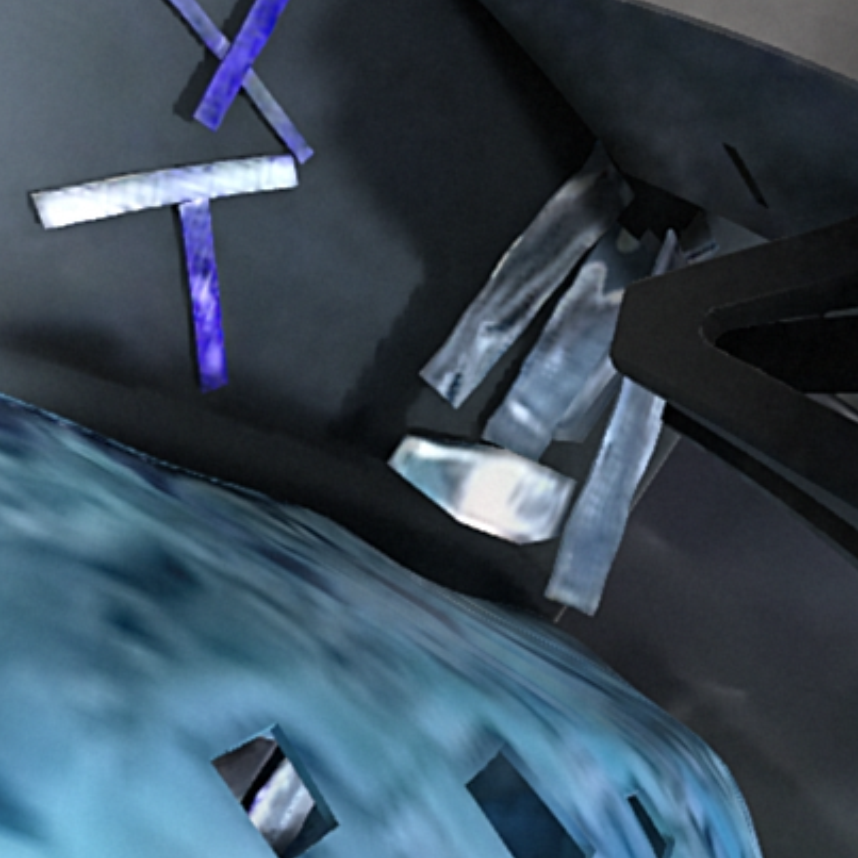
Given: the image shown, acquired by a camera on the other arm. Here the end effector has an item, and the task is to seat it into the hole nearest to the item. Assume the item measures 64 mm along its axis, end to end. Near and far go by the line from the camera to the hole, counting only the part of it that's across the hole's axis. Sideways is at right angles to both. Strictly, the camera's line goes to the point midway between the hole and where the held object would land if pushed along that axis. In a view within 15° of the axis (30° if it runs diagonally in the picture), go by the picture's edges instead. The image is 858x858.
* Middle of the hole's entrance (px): [746, 176]
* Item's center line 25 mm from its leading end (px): [646, 389]
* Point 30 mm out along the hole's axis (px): [654, 313]
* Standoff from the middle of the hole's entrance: 17.7 mm
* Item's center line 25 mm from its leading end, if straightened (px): [608, 373]

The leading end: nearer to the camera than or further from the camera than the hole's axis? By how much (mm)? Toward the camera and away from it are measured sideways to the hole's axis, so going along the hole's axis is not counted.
2.3 mm further

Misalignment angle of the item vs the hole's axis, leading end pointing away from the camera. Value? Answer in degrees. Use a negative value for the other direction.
9

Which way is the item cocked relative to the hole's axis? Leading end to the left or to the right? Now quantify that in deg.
14 degrees left
